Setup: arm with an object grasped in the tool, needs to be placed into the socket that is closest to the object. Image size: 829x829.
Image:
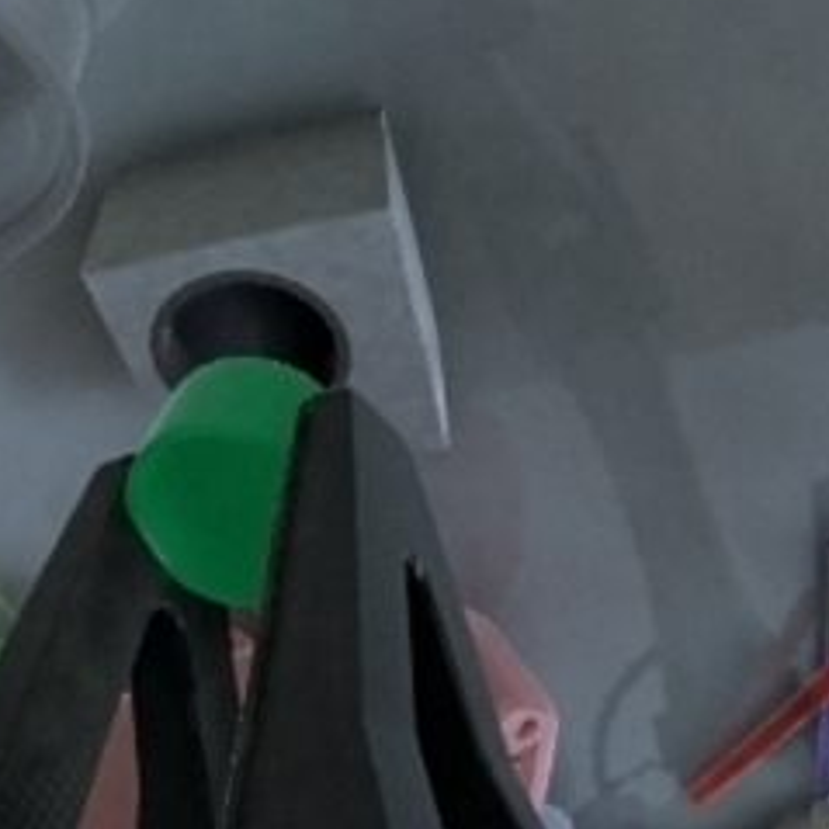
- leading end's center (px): (261, 449)
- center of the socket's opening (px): (250, 355)
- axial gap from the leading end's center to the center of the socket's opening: 27.8 mm
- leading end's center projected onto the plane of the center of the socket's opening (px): (275, 285)
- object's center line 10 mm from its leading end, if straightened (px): (255, 526)
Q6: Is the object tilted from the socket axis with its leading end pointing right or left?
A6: right
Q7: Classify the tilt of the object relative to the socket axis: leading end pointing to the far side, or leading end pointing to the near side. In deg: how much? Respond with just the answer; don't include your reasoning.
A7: far side, 10°
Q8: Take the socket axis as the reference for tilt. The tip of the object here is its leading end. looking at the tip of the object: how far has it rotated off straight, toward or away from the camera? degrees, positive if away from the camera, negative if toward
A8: +10°
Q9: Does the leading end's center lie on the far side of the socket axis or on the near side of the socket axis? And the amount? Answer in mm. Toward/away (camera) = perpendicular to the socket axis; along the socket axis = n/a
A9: near side, 11.8 mm
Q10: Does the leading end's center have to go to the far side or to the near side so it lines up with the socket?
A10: far side
